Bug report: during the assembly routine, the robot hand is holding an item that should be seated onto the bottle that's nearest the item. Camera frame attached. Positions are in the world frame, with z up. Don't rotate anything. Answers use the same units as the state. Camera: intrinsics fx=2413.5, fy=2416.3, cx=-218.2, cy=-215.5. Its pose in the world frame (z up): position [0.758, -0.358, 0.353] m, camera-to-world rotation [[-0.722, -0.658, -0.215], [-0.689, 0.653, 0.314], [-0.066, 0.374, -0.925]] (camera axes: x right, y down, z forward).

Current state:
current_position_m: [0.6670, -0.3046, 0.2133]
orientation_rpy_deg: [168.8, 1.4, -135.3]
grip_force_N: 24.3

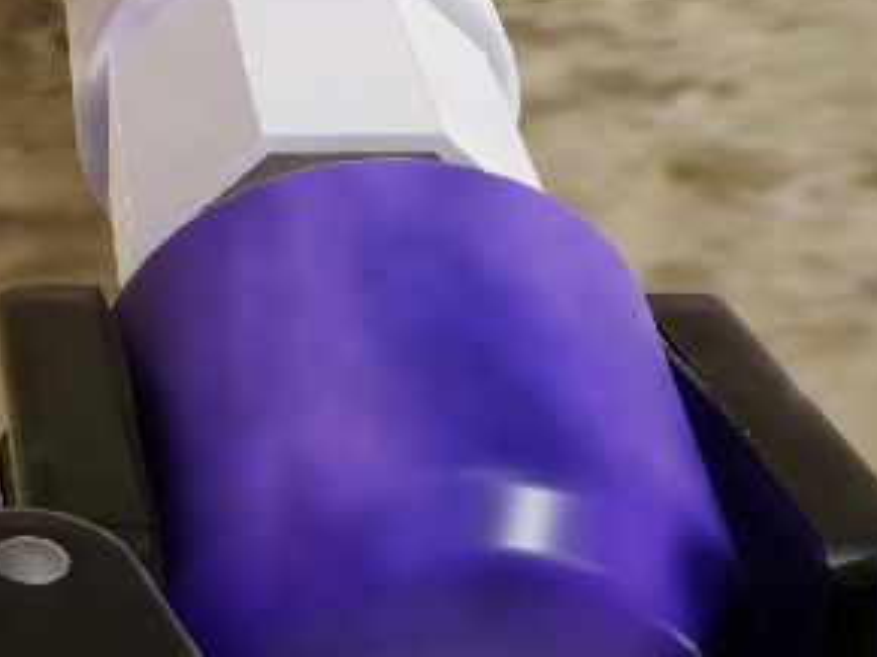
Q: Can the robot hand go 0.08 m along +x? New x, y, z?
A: [0.7470, -0.3046, 0.2133]
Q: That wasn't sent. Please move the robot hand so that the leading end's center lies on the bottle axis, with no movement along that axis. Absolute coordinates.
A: [0.6657, -0.3033, 0.2133]
